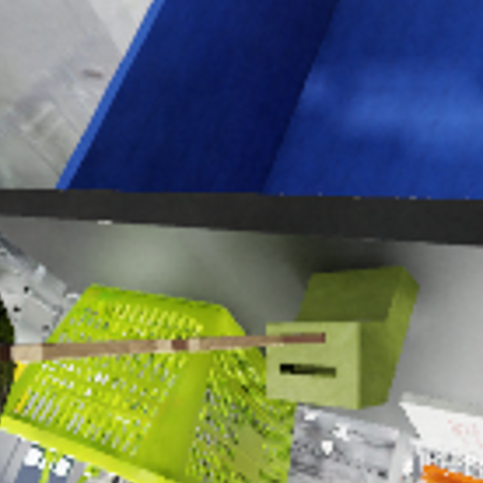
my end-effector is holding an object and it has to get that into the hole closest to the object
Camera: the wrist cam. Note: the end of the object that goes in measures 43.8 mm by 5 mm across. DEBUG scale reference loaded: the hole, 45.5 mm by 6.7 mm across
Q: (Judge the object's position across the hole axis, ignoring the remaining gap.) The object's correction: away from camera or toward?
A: Toward the camera.

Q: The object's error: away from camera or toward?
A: Away from the camera.

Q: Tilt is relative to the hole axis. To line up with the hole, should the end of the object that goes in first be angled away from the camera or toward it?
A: toward
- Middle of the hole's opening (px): [306, 370]
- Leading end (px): [279, 338]
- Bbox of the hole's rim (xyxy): [279, 363, 337, 377]
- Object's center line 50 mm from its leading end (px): [223, 340]

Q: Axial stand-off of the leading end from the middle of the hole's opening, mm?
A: Unclear at this size: about 5 to 40 mm. A closer look would settle it.
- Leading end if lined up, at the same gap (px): [293, 371]
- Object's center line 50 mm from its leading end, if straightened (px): [221, 341]
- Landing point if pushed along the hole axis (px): [293, 337]
